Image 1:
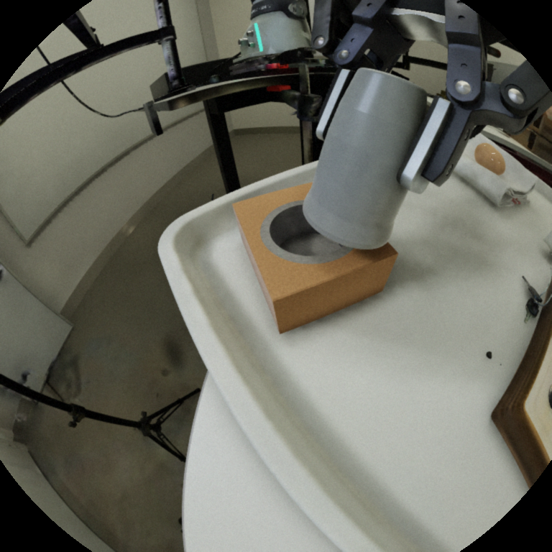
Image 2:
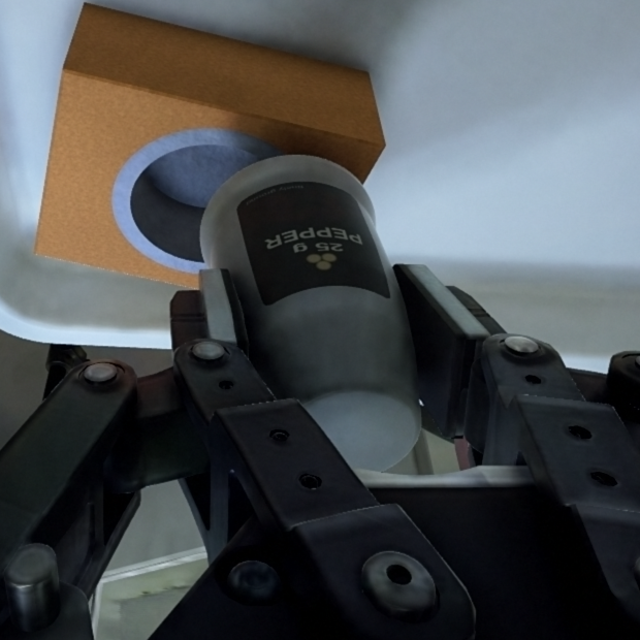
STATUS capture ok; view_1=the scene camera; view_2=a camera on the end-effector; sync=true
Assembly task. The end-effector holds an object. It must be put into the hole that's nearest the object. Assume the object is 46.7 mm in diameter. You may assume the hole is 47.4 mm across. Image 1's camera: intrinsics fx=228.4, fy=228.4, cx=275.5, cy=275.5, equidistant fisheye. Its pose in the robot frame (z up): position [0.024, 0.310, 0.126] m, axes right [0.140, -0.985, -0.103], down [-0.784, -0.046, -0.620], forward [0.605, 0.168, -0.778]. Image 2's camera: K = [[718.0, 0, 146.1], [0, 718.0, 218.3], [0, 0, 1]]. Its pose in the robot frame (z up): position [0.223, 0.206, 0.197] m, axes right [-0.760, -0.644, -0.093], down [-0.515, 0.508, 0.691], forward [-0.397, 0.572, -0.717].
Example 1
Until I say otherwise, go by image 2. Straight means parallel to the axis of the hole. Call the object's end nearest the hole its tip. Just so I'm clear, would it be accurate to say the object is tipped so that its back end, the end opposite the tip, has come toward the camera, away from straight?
Yes
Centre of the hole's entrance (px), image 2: [209, 208]
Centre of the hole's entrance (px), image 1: [310, 226]
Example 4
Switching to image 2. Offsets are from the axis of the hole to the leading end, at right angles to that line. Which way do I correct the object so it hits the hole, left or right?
left
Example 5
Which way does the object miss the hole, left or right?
right
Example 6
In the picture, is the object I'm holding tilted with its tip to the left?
Yes
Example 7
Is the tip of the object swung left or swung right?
It's swung left.
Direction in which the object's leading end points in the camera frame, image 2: [0.00, -0.55, 0.84]
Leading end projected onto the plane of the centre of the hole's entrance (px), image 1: [344, 240]
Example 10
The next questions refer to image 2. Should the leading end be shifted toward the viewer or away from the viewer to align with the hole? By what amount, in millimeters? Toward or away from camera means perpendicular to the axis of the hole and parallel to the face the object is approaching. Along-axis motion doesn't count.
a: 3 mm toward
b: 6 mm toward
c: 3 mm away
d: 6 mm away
d
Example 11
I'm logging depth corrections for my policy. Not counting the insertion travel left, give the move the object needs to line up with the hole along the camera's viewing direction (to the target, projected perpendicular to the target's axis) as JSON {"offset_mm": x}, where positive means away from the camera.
{"offset_mm": 6}
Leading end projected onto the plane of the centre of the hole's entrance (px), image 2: [283, 192]
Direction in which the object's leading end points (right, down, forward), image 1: [-0.10, 0.63, 0.77]
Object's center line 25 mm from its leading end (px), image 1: [363, 174]
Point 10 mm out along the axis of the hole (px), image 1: [310, 212]
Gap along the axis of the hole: 15 mm
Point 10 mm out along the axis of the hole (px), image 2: [208, 232]
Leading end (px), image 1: [347, 218]
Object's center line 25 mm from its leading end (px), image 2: [302, 287]
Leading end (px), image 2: [285, 229]
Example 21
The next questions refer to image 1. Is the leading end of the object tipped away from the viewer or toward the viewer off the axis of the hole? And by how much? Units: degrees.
Toward, 3 degrees
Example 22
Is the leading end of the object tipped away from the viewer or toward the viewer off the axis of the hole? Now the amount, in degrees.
Toward, 3 degrees
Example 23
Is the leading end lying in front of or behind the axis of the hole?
In front
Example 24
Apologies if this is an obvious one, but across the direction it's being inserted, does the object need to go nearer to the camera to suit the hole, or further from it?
further
